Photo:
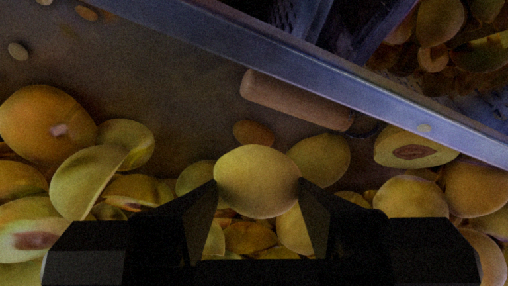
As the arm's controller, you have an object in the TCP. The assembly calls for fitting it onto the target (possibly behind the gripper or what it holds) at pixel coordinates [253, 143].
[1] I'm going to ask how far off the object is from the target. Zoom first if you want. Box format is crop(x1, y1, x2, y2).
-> crop(200, 100, 350, 250)
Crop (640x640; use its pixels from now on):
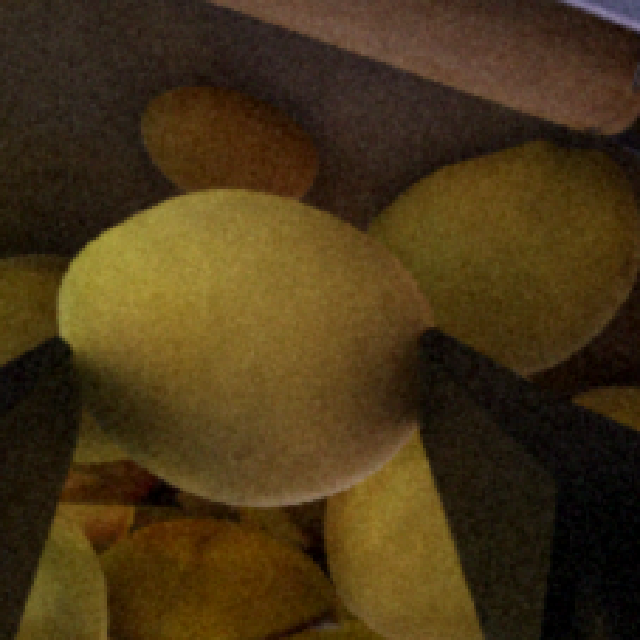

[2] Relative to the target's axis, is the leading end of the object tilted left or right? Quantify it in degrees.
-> 0°

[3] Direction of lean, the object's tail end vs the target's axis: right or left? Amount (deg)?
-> 0°

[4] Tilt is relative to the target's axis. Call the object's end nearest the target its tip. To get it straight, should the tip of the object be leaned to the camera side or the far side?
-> Lean it 11° to the camera side.

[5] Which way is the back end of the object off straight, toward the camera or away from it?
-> Toward the camera, by 11°.

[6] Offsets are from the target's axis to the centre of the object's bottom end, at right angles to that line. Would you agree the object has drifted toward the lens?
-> Yes

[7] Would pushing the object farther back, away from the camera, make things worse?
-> No
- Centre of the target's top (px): (230, 186)
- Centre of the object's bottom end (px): (249, 336)
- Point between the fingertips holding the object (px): (249, 347)
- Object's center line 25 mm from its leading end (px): (253, 439)
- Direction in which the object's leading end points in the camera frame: [-0.01, -0.57, 0.82]
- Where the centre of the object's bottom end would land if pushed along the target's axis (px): (242, 167)
